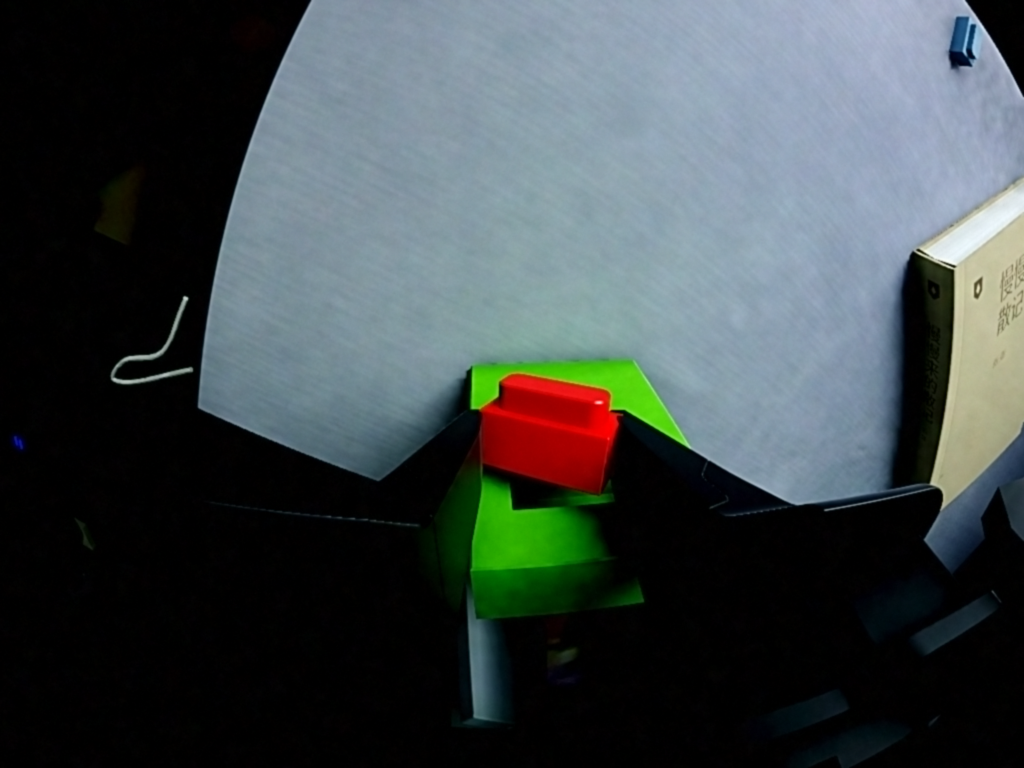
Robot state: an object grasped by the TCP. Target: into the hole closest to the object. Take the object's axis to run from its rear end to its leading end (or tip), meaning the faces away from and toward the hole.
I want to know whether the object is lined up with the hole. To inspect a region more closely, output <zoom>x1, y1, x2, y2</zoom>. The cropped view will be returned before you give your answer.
<zoom>400, 380, 710, 690</zoom>
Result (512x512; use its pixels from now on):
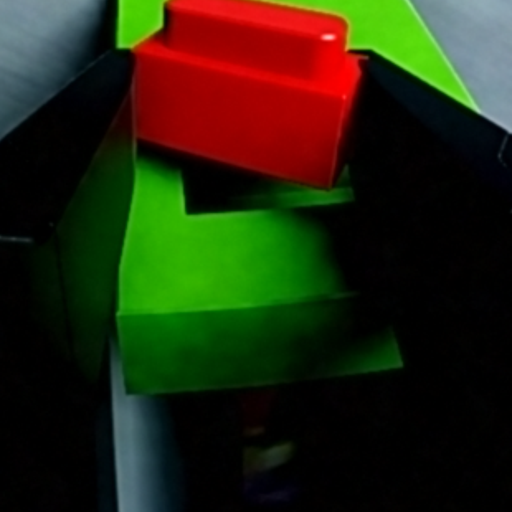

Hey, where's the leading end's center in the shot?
(243, 142)

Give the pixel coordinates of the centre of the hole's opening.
(289, 170)

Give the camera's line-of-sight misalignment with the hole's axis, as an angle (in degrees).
48

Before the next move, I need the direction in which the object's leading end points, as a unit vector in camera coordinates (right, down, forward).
[-0.02, 0.94, 0.34]

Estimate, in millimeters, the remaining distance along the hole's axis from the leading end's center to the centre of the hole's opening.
6.0 mm

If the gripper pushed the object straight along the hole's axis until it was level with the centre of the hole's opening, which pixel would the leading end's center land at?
(241, 170)

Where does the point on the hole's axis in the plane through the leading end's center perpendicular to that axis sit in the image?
(292, 142)

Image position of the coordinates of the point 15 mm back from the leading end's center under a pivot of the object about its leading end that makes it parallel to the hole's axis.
(247, 62)

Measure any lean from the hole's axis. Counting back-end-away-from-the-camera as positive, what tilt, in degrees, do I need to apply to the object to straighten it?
-10 degrees

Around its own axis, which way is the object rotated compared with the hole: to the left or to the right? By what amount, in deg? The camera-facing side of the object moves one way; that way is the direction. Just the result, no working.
31 degrees left

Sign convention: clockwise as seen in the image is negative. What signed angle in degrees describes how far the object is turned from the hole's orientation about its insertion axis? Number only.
-31

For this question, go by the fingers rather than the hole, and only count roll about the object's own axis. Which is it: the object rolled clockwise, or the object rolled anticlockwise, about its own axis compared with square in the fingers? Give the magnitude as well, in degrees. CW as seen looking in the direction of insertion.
28 degrees clockwise
